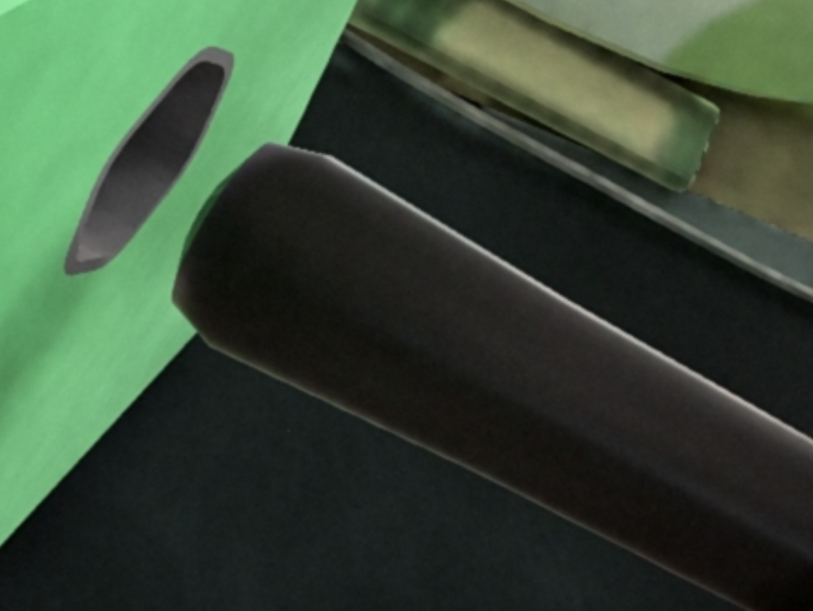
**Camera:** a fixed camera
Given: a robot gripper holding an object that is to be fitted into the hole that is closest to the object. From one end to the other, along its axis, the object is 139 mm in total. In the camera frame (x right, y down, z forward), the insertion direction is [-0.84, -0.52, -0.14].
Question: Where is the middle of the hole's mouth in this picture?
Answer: (153, 160)
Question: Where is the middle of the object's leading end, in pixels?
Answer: (209, 214)
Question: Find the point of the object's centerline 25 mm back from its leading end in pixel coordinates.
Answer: (469, 355)
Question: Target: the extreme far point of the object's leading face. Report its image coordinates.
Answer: (225, 223)
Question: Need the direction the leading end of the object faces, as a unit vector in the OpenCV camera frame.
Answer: [-0.86, -0.49, -0.13]
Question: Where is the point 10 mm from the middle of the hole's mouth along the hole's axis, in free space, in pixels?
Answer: (257, 221)
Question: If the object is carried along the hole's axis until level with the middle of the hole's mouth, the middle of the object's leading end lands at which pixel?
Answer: (139, 174)
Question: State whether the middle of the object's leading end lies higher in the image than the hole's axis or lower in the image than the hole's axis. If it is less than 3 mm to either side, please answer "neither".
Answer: neither
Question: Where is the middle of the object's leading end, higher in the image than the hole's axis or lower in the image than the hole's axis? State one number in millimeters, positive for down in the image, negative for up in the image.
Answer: 2
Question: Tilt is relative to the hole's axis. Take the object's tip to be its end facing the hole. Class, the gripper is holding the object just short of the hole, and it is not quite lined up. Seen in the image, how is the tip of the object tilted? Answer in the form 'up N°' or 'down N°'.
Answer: down 1.9°
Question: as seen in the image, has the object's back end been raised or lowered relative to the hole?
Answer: it's been raised.
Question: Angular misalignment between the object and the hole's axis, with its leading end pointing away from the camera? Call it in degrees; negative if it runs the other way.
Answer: 1.0
